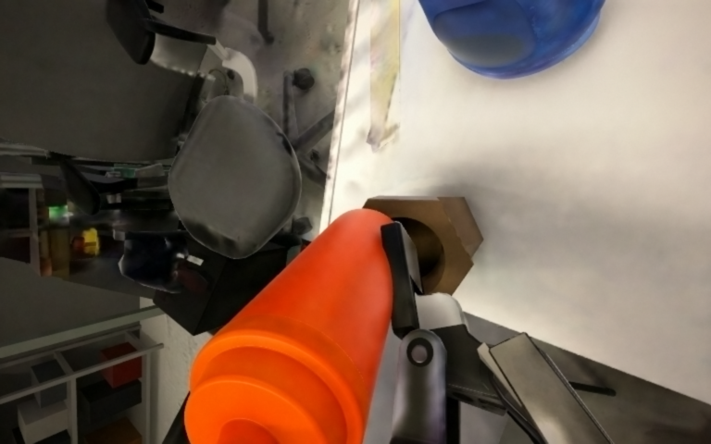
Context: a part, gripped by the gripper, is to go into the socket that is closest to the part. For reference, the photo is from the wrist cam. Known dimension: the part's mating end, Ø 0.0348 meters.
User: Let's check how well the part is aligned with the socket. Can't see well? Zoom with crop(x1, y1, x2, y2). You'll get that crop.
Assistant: crop(130, 4, 570, 444)
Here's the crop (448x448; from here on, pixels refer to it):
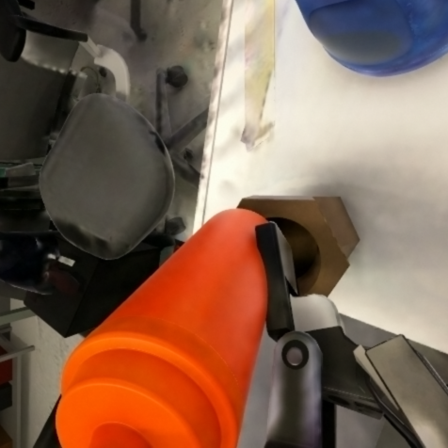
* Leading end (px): (239, 247)

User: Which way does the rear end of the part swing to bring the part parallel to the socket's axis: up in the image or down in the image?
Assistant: Up

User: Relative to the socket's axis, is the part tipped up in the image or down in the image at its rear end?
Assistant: Down
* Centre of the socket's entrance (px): (275, 260)
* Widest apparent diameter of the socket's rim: 89 px
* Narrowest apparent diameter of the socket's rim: 85 px
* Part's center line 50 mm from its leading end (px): (204, 309)
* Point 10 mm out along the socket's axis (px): (274, 266)

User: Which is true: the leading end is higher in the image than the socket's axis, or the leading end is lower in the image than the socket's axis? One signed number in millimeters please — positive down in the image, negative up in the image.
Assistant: -5.8

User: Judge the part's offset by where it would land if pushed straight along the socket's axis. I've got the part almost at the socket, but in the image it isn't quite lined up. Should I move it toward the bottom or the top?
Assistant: bottom
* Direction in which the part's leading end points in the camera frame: [0.23, -0.28, 0.93]
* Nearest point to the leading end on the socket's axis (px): (275, 262)
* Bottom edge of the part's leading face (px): (240, 284)

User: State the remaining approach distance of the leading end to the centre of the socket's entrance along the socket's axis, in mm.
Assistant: Can't tell exactly when looking along the axis: roughly 0 to 10 mm. A side view would help.

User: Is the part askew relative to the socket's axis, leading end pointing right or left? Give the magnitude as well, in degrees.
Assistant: Right, 2°

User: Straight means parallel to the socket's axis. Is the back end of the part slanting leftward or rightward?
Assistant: It slants leftward.
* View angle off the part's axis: 24°
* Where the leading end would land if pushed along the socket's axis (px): (240, 246)
